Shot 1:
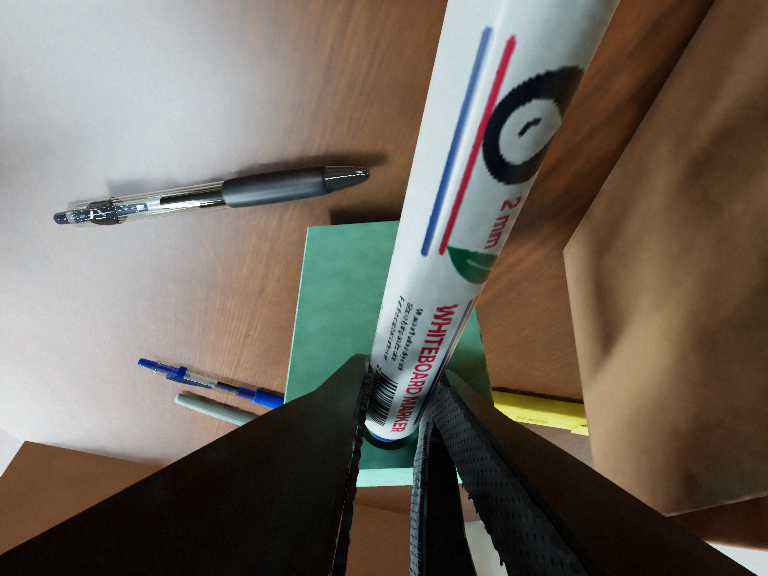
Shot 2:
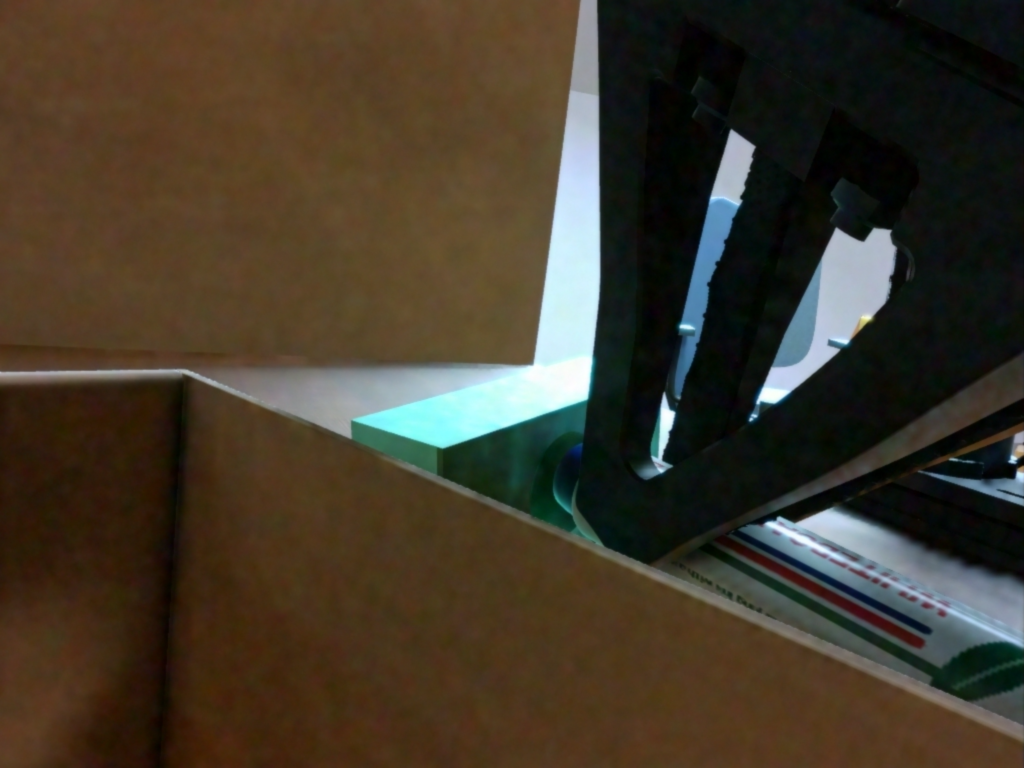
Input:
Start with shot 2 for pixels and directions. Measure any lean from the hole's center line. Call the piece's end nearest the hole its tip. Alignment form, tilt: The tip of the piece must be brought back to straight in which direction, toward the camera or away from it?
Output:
The tip must be brought back 9° toward the camera.
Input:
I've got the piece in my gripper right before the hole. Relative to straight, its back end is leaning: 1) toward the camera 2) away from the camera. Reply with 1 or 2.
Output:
1
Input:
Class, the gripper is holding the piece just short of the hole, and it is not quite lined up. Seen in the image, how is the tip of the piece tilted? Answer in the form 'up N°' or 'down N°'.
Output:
up 9°
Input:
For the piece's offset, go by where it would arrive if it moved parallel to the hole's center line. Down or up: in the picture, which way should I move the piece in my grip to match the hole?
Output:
down
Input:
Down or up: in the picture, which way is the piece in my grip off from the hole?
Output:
up
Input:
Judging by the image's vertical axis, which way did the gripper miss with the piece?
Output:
Up
